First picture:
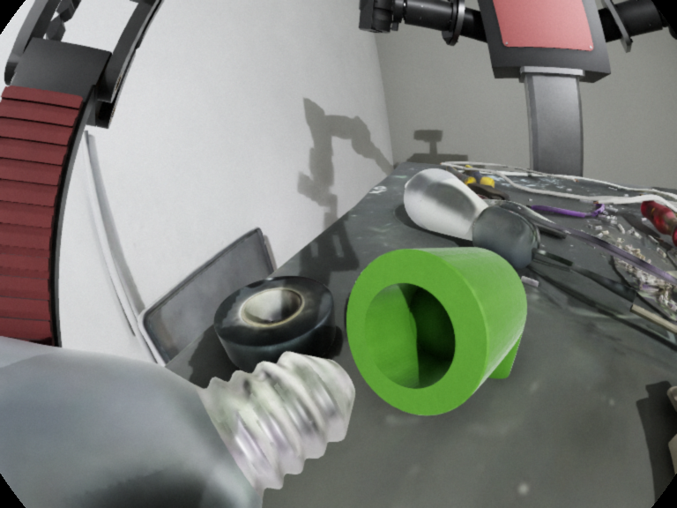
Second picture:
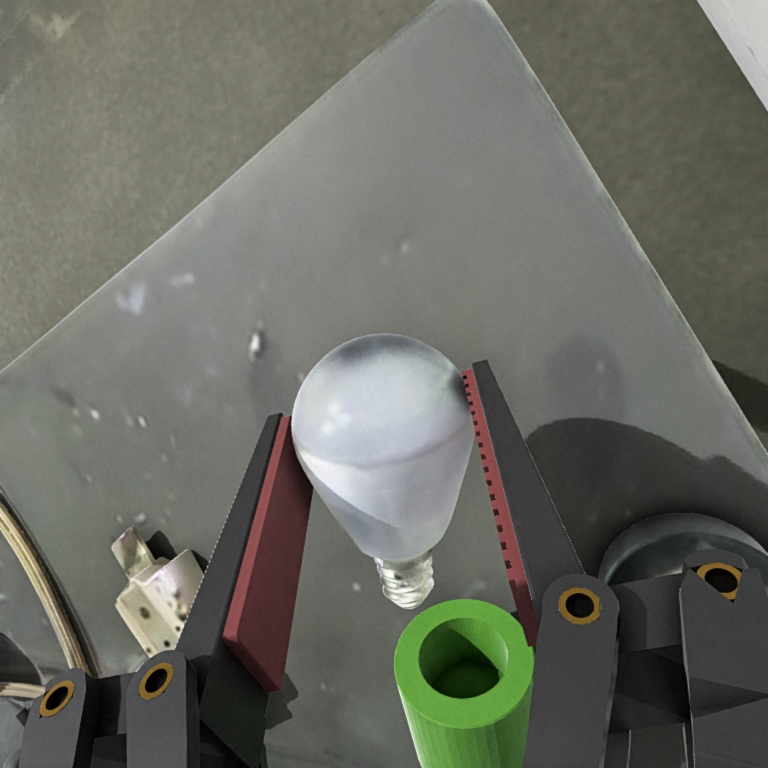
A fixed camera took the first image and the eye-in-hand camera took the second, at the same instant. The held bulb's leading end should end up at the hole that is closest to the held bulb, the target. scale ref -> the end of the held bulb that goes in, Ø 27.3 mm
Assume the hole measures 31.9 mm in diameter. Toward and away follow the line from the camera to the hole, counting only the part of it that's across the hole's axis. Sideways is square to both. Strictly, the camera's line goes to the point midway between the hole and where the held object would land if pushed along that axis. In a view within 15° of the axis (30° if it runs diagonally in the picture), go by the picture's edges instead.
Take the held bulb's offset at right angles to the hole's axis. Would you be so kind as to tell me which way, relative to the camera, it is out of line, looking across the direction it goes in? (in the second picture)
Toward the camera

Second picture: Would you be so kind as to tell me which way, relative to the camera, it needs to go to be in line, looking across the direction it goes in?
Away from the camera

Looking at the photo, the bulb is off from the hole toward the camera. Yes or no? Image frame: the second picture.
Yes

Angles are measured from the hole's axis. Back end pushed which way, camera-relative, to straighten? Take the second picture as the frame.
Toward the camera.

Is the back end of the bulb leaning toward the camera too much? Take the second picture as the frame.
No

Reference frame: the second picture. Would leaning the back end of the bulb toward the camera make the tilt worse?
No

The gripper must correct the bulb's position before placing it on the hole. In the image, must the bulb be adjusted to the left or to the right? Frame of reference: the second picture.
To the right

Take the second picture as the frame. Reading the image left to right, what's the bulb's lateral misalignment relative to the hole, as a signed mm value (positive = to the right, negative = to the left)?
-13.3 mm

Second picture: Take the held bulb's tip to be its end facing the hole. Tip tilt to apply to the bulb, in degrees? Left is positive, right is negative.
-3°

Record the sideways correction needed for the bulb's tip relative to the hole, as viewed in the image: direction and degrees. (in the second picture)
Right, 3°

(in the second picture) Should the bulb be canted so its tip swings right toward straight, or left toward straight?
Right
